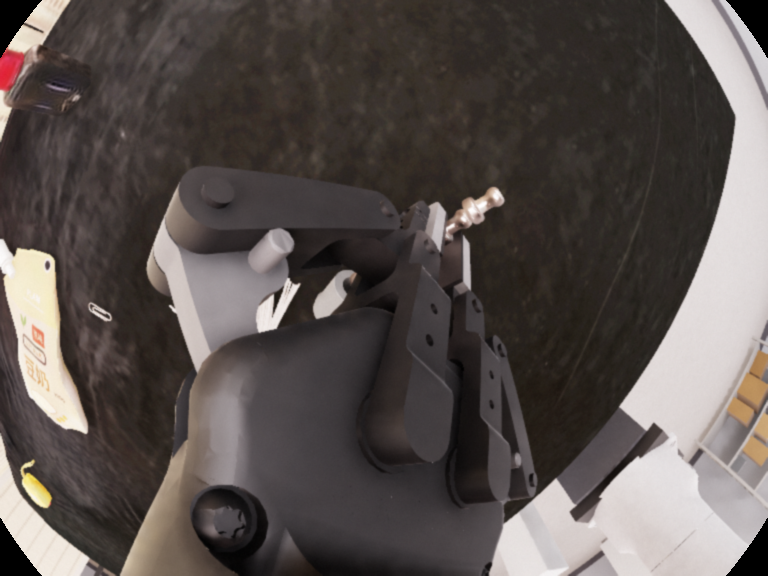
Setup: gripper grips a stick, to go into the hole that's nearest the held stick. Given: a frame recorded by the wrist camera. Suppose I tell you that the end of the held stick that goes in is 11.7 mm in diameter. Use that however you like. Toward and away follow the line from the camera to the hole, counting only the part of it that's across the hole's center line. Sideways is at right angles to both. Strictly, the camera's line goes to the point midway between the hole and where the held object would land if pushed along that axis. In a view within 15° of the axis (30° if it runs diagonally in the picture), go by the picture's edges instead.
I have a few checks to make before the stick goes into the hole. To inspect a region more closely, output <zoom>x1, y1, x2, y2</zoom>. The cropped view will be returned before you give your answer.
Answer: <zoom>300, 240, 400, 340</zoom>
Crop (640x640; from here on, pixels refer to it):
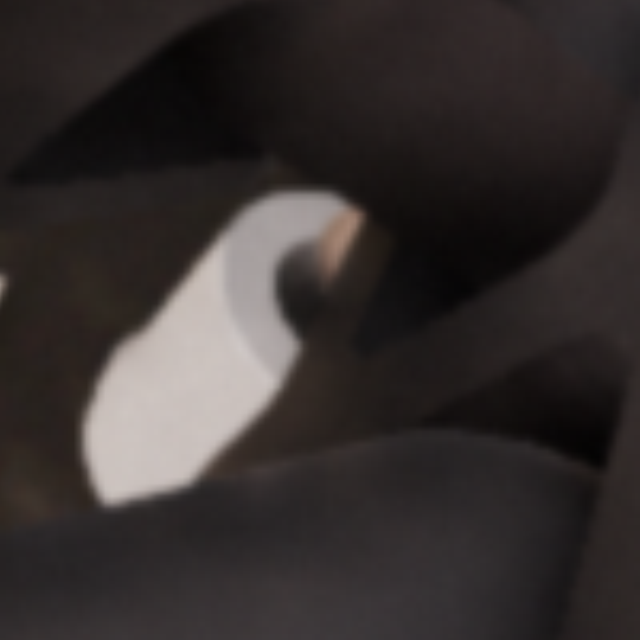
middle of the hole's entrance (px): x=343, y=304
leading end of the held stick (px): x=360, y=288
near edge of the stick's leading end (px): x=334, y=321
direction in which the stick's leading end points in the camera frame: [-0.75, 0.46, 0.48]
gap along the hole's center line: 2 mm
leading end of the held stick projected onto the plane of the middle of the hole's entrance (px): x=346, y=303

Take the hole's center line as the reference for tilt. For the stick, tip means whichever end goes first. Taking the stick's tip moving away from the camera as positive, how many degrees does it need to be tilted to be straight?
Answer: 11°

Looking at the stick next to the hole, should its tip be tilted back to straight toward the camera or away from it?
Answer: Its tip should be tilted back away from the camera.

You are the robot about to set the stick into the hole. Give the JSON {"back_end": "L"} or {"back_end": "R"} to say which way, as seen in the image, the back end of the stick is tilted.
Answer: {"back_end": "R"}

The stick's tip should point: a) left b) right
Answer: b
